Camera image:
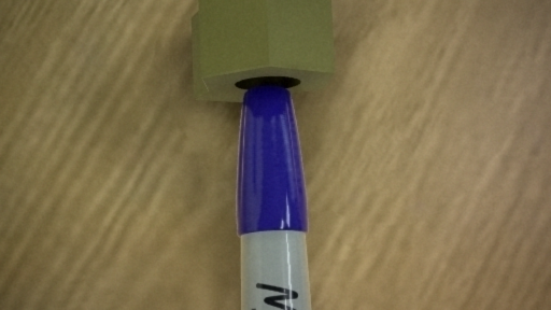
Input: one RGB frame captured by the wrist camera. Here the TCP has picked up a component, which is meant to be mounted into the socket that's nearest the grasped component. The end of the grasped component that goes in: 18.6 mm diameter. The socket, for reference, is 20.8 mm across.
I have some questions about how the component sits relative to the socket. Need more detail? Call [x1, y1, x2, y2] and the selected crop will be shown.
[80, 10, 380, 310]
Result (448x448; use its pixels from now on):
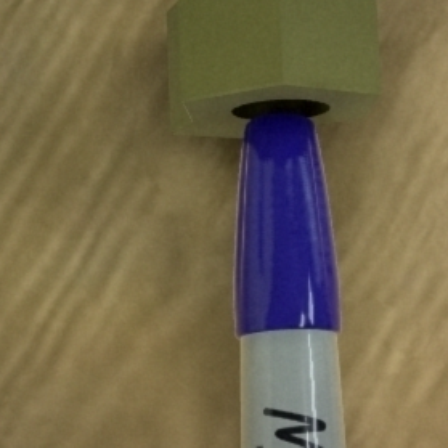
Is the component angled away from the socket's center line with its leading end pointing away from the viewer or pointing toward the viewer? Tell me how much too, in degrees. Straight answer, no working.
Away, 12°
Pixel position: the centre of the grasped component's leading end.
(279, 127)
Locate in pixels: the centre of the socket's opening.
(280, 110)
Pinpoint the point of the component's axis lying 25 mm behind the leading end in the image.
(284, 240)
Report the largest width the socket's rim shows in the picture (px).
99 px
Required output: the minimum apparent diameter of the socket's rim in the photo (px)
21 px
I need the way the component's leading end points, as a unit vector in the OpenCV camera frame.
[-0.04, -0.96, 0.28]
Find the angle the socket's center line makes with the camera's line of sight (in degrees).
78°
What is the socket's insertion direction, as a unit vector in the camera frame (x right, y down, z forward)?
[-0.05, -1.00, 0.07]
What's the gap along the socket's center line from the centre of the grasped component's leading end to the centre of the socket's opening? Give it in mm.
2.8 mm
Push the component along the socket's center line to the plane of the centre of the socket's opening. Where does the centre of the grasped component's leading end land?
(279, 114)
